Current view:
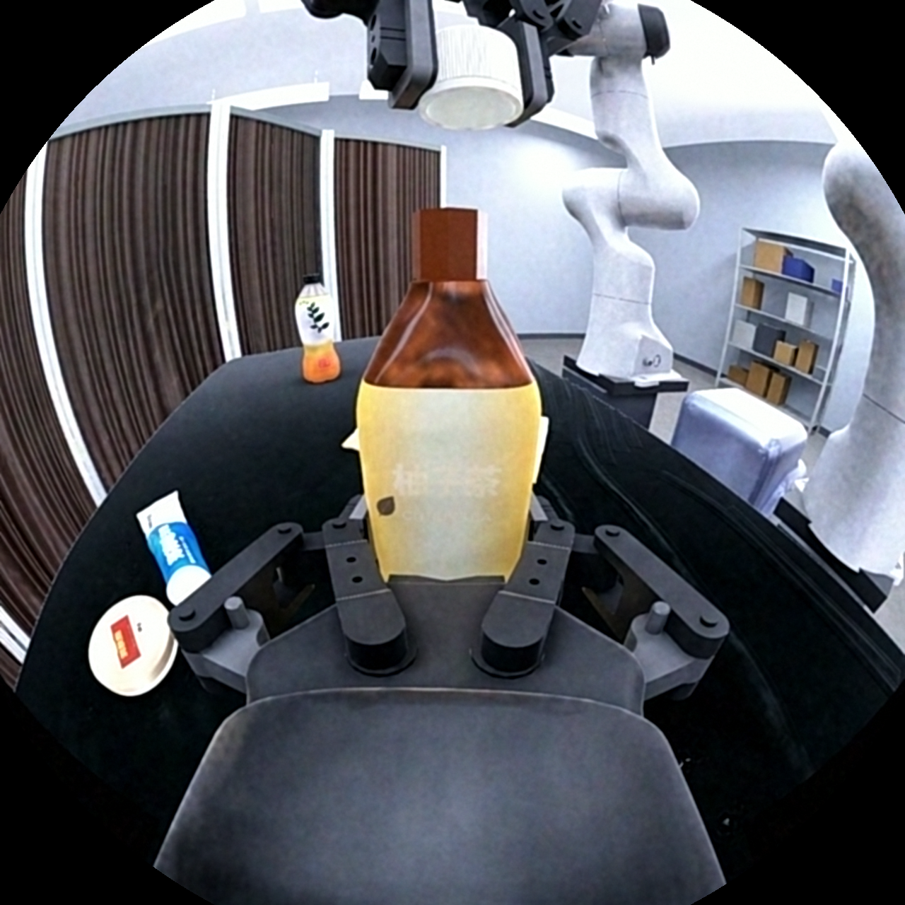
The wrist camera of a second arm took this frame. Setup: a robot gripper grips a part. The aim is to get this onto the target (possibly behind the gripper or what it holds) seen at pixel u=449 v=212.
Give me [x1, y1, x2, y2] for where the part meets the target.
[360, 40, 610, 290]
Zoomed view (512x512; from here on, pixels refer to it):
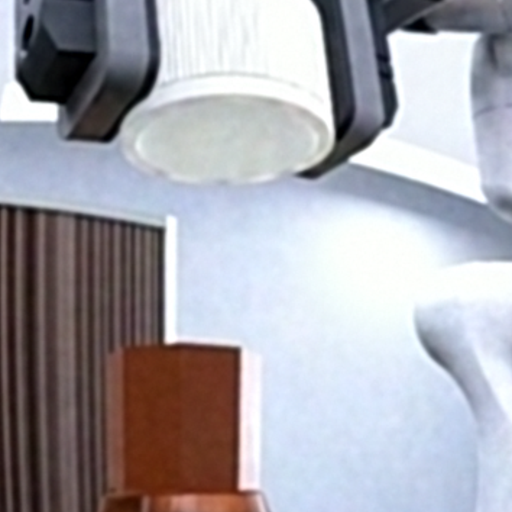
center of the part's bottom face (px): (227, 144)
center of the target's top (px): (183, 353)
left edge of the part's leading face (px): (120, 149)
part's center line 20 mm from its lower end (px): (220, 44)
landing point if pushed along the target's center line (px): (227, 341)
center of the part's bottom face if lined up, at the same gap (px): (183, 173)
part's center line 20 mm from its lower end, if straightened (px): (226, 39)
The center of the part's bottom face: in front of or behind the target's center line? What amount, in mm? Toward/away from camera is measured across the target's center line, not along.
in front, 12.3 mm
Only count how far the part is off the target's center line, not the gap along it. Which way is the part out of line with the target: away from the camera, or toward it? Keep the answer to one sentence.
It is out of line toward the camera.
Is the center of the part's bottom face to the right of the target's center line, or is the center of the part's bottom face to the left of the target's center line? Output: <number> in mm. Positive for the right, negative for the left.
6.3
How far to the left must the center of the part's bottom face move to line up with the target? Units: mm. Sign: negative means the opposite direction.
6.3
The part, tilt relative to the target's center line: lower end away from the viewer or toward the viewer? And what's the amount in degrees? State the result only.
toward, 4°
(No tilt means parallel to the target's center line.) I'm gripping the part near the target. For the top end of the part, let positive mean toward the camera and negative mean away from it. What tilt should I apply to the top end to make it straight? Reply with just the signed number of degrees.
4
